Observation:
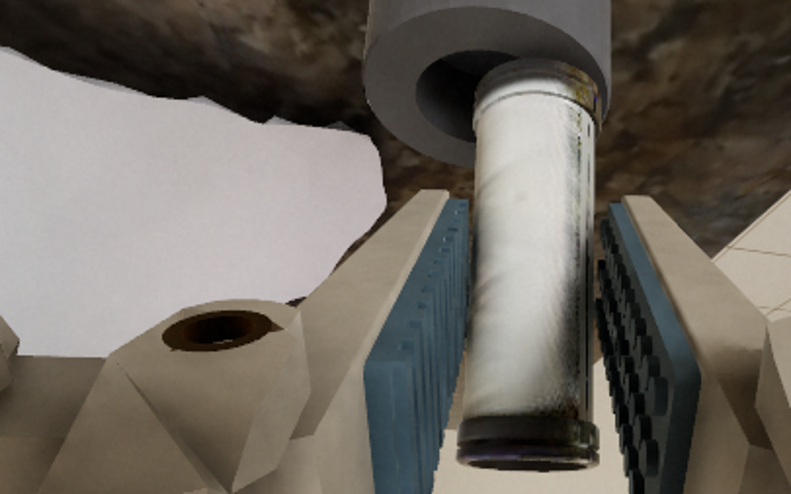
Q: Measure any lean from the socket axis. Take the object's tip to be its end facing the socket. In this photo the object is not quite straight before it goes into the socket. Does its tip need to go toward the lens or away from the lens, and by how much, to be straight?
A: Away from the lens, 2.0°
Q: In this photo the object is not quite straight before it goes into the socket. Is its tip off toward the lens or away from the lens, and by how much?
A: Toward the lens, 2.0°
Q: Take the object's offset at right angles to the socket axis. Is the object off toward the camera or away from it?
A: toward
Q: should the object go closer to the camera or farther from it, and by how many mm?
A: farther from the camera, 2 mm
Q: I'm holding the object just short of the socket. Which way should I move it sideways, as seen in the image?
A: Left.
